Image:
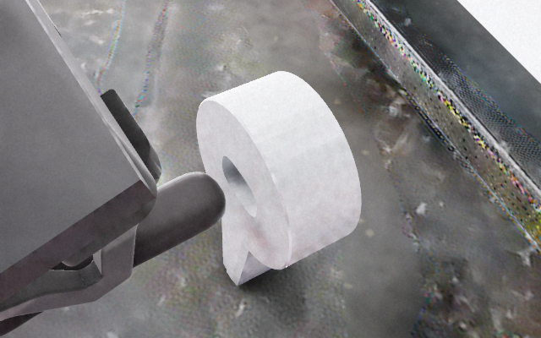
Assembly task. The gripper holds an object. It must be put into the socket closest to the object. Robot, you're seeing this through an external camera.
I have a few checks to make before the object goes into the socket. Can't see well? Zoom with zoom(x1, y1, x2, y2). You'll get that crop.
zoom(120, 100, 310, 290)
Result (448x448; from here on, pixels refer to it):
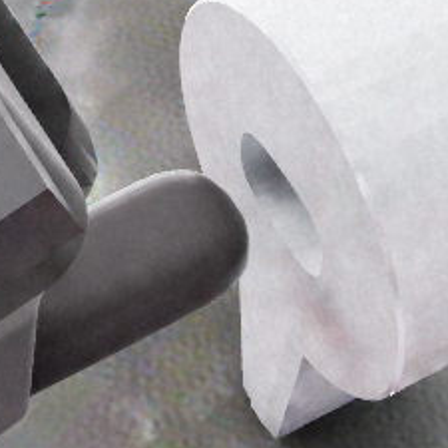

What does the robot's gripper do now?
Swing the object's tail end 3° up in the image and 2° towards the camera, pivoting on its leading end. Move the object 2 mm down in the image and 2 mm towards the camera. Then push it straight in.
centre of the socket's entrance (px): (280, 203)
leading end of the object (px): (235, 210)
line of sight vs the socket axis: 71°
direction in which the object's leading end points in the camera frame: [0.83, -0.44, 0.34]
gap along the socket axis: 5 mm
